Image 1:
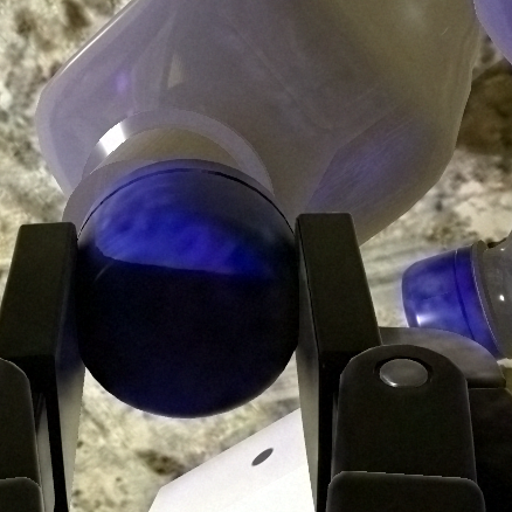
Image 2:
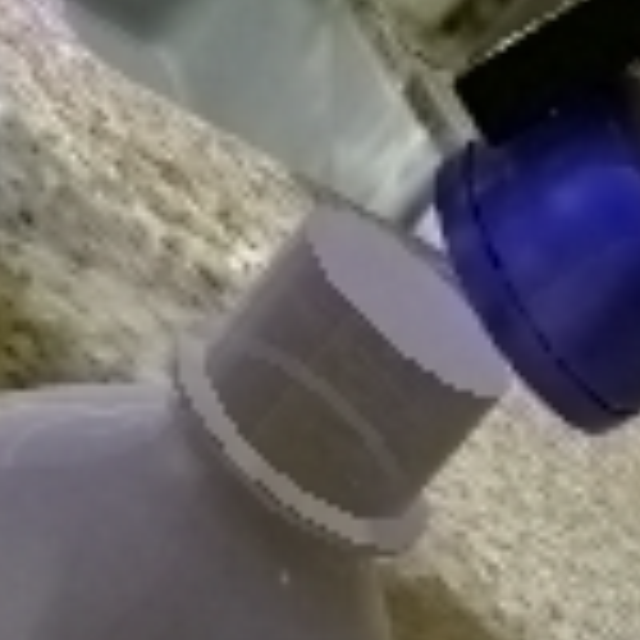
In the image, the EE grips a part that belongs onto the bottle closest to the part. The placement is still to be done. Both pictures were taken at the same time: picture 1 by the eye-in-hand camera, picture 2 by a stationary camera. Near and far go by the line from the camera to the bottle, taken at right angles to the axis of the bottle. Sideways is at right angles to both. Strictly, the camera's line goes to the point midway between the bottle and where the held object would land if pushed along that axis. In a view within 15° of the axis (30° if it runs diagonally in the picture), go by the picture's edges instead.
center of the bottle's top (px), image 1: (143, 244)
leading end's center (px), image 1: (185, 260)
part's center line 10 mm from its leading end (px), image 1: (185, 295)
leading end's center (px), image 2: (528, 294)
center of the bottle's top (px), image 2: (410, 299)
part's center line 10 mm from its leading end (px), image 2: (615, 239)
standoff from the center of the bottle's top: 8 mm
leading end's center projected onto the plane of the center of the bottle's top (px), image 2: (476, 352)
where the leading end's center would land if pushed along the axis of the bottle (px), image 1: (199, 240)
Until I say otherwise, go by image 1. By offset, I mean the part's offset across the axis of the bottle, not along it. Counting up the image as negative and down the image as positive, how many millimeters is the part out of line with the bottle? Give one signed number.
-2 mm
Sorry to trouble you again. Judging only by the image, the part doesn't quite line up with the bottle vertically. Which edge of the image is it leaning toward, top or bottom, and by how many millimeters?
Top, 2 mm
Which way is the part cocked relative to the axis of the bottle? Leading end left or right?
left
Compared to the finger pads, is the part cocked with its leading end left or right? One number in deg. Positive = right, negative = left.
1
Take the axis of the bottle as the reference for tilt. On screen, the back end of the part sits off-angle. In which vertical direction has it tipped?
Down
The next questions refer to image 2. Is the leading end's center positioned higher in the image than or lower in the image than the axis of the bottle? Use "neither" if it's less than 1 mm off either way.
lower
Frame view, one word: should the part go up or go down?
up
